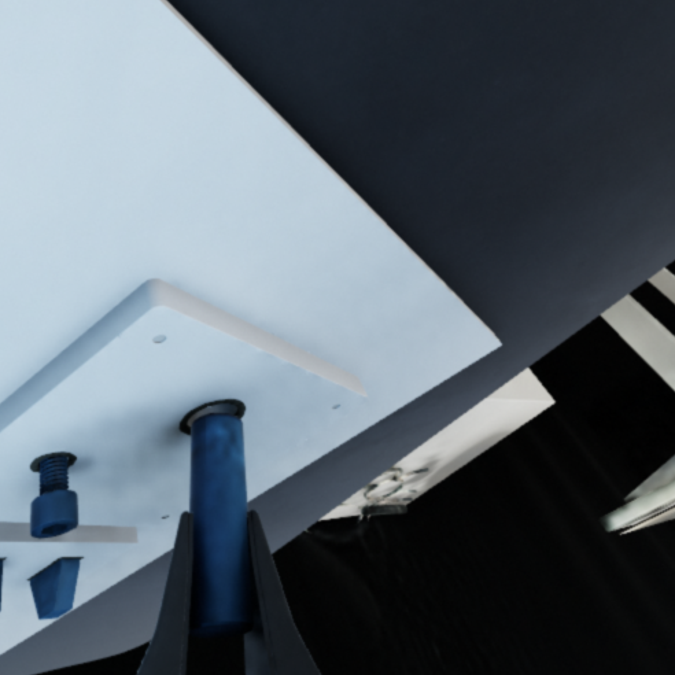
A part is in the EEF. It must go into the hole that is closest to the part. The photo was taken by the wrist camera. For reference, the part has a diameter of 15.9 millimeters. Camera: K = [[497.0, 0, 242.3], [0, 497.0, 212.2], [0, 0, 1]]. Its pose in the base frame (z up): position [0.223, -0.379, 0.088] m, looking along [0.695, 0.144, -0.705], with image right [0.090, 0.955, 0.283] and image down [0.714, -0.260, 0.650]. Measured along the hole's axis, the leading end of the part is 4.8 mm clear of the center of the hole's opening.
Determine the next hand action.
Swing the part's back end 13° right and 3° to the far side, pivoting on its leading end. Move the part 0.7 mm left and 5.4 mm to the far side. Then slide it straight in.
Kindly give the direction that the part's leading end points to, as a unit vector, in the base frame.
[0.05, 0.23, -0.97]
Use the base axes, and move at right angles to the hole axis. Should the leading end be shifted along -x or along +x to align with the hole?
+x
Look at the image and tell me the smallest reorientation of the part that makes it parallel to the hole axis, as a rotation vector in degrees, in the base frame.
[-13, 3, 0]
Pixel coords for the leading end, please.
(217, 424)
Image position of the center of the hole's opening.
(213, 418)
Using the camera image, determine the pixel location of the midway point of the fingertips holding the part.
(220, 525)
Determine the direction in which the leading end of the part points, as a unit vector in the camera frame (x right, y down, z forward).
[-0.05, -0.66, 0.75]
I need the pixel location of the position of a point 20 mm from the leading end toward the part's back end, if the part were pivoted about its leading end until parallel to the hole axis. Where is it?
(234, 492)
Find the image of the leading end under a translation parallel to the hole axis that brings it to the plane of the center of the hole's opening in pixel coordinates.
(213, 409)
